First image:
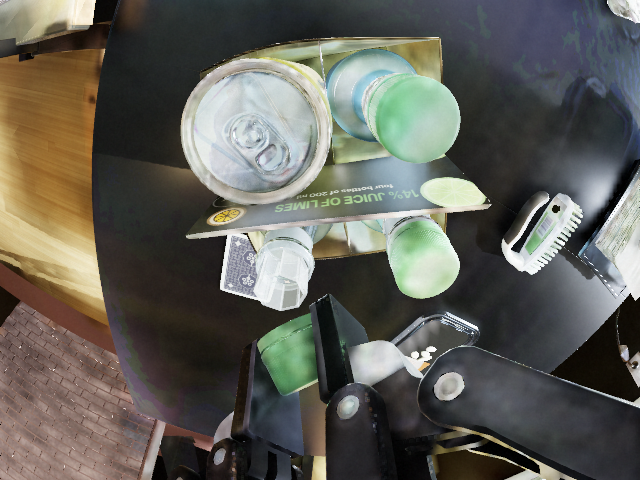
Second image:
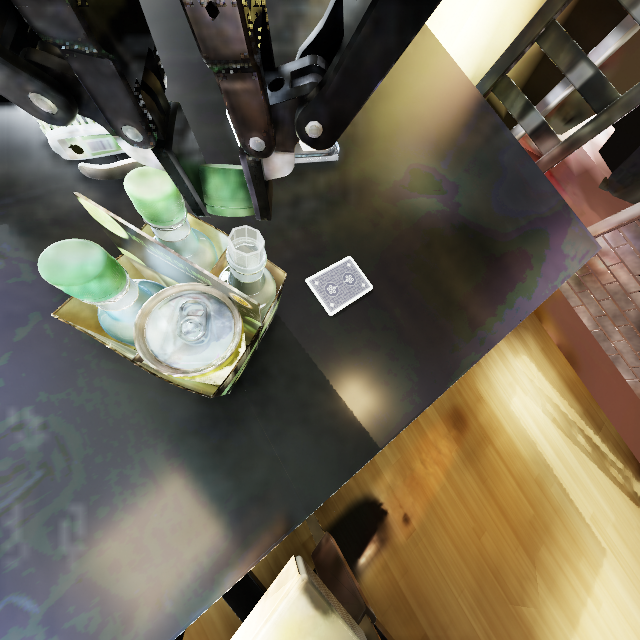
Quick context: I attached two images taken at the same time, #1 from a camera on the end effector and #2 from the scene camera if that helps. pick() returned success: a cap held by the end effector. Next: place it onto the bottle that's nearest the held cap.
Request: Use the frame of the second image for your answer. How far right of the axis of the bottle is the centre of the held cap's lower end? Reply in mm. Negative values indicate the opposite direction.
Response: -6

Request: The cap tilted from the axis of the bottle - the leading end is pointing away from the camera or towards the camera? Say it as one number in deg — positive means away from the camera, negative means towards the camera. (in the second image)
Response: -38

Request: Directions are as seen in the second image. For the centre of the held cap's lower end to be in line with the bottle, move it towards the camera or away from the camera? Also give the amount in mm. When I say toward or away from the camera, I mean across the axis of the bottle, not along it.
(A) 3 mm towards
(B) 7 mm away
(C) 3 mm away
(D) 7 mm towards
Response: A

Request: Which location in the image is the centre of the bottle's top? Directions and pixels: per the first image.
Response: [279, 292]

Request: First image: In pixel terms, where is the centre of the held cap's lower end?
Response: [291, 330]

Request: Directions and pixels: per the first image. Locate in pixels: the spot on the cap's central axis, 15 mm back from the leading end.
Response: [312, 370]

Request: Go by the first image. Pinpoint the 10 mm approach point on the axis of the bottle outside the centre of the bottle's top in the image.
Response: [276, 312]

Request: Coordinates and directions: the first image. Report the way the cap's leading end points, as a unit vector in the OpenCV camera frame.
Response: [-0.46, -0.77, 0.44]

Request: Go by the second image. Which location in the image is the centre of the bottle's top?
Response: [246, 240]

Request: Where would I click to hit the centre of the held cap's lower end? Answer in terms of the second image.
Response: [233, 210]

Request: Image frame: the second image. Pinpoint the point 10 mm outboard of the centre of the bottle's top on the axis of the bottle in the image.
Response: [246, 229]

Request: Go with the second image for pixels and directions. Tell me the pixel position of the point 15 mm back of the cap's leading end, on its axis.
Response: [229, 175]

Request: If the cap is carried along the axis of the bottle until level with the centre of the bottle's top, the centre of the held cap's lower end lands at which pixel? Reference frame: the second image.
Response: [236, 235]

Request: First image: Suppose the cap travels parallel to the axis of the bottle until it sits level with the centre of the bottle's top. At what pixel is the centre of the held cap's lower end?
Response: [295, 290]

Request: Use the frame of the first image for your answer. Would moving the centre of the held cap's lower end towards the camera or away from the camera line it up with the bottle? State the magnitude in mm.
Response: Away, 3 mm
